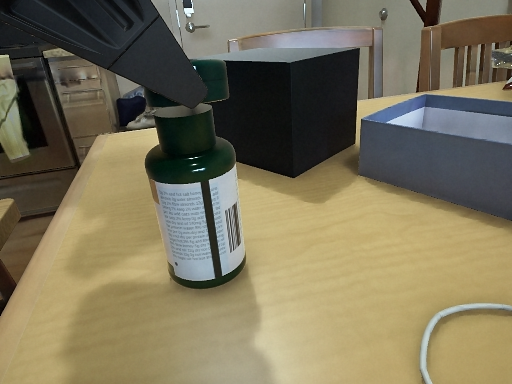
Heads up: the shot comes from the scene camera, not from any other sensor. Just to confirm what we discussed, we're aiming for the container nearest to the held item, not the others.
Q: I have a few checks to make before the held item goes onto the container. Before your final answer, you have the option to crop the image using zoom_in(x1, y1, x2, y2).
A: zoom_in(140, 30, 280, 170)
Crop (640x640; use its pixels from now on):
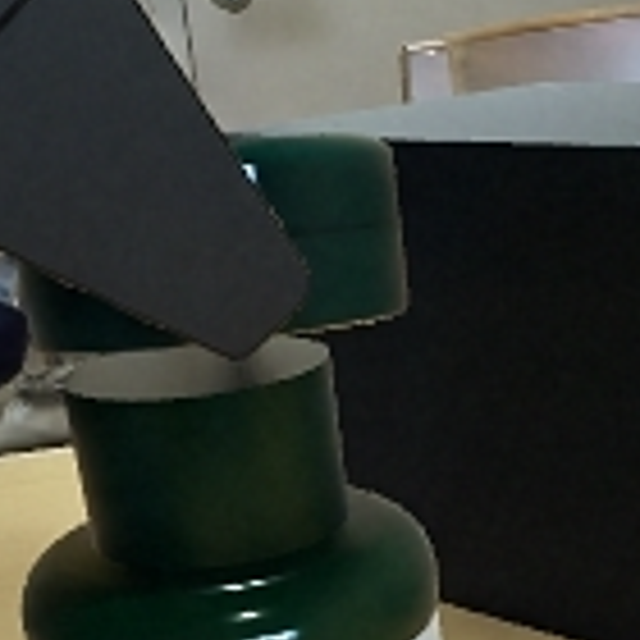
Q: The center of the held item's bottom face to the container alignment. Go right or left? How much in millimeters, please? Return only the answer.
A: 3.7 mm left
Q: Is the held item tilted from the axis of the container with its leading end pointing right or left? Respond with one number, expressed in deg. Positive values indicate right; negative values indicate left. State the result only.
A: 0
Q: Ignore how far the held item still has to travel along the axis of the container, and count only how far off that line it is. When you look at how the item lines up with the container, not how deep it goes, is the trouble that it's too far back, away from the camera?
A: No
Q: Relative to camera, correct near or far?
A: Far
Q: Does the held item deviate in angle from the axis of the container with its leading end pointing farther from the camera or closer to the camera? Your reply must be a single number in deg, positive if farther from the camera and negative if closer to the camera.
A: -8
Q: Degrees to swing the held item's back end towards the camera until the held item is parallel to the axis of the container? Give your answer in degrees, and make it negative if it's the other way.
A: 8
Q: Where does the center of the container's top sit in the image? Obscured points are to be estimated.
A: (196, 365)
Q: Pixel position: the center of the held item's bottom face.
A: (225, 331)
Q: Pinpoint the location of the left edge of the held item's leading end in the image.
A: (35, 354)
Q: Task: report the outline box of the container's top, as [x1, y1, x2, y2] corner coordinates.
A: [60, 335, 330, 399]
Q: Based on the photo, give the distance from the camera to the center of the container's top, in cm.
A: 19.6 cm
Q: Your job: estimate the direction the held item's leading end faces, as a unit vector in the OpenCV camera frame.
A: [0.10, 0.94, 0.32]
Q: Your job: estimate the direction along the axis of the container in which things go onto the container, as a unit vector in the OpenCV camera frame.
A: [0.07, 0.89, 0.44]
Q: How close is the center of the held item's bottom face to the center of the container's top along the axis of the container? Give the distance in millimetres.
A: 6.4 mm
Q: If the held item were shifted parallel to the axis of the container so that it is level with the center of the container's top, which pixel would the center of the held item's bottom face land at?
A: (234, 391)
